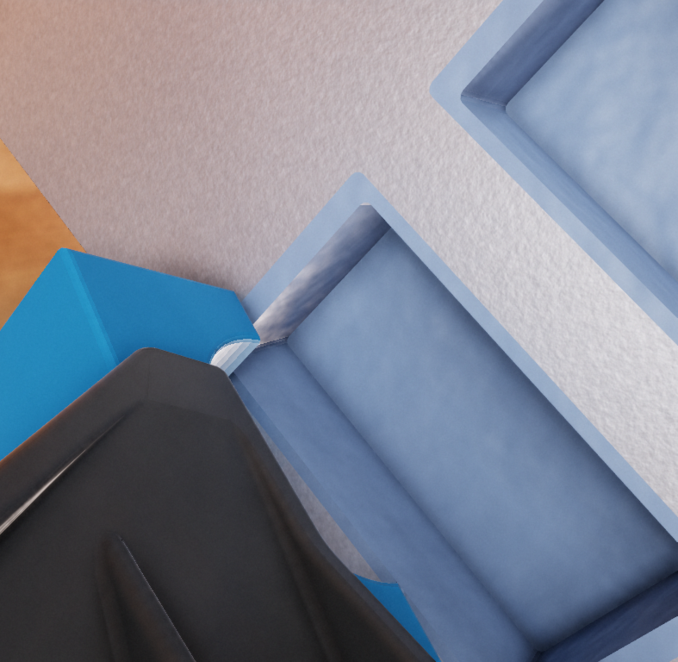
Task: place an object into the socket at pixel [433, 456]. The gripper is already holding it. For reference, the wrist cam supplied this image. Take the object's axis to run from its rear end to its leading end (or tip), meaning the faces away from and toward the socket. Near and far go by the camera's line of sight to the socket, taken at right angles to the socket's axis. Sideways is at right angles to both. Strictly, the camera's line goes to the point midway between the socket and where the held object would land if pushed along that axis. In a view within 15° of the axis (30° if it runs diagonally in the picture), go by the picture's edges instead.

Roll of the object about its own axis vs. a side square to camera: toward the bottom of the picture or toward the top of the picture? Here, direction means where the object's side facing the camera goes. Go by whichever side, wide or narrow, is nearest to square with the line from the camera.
Up

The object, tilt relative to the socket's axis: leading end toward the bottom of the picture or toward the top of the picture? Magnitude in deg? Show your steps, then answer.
Leading end at [255, 516]
10 mm back along its center line: [202, 517]
If it were straight, that would be at [212, 540]
The difference has a component of 25.7 px toward the top of the picture
At about 7.95 px/mm, that's 25.7 / 7.95 = 3.2 mm
Its rear end leans asin(3.2 / 10) = 19° that way, so its leading end points toward the bottom of the picture
Final answer: Down, 19°

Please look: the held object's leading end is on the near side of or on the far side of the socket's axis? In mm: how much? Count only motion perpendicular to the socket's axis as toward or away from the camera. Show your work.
Leading end at [255, 516], socket at [433, 456]
Gap along the axis ≈ 10.7 mm
Pushed straight in, it lands at [294, 493]
Its miss has a component of 136.8 px to the far side
Scale that way ≈ 6.14 px/mm
Offset = 136.8 / 6.14 = 22.3 mm
Final answer: Far side, 22.3 mm

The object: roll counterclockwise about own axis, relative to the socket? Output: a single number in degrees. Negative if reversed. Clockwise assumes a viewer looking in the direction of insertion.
1

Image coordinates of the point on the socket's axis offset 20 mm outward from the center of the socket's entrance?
[367, 502]

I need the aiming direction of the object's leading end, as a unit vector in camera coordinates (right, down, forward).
[0.69, 0.14, 0.71]

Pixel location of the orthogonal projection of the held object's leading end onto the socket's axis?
[401, 479]
